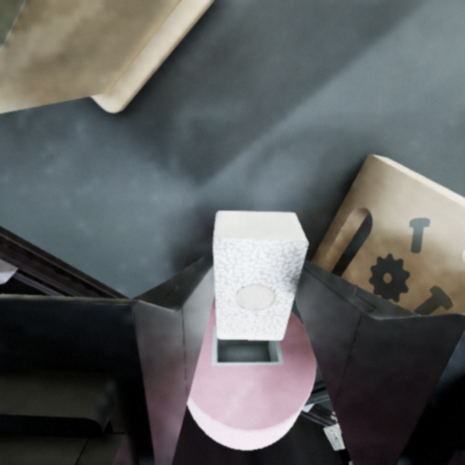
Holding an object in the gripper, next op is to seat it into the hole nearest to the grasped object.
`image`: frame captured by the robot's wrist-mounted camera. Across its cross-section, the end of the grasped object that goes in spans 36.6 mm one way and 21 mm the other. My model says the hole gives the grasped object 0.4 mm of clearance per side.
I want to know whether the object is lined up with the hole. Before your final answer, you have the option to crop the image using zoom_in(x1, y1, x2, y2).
zoom_in(130, 180, 340, 390)
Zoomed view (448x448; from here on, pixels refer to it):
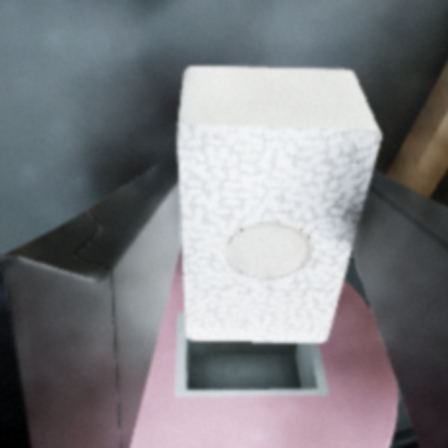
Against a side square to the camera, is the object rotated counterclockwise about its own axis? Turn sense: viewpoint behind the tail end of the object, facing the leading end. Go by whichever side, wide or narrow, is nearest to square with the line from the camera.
Yes
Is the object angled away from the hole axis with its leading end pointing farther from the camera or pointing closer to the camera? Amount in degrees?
0°
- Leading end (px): [253, 305]
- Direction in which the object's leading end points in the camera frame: [-0.02, 0.81, 0.58]
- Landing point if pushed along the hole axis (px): [249, 343]
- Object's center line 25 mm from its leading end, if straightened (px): [260, 246]
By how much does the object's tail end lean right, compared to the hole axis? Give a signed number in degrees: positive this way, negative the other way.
0
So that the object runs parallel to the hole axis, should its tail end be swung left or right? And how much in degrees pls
0°
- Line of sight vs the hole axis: 28°
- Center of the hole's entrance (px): [248, 351]
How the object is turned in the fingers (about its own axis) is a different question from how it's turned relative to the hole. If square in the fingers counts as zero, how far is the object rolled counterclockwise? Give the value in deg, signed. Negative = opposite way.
1
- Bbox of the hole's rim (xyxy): [183, 316, 317, 390]
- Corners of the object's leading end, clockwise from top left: [190, 271], [314, 274], [325, 344], [185, 340]
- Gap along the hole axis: 19.6 mm
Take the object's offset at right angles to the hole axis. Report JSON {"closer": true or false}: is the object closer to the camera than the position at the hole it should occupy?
{"closer": false}
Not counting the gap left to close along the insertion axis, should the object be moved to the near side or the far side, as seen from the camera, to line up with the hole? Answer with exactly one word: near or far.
near
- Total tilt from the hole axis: 0°
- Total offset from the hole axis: 2.3 mm
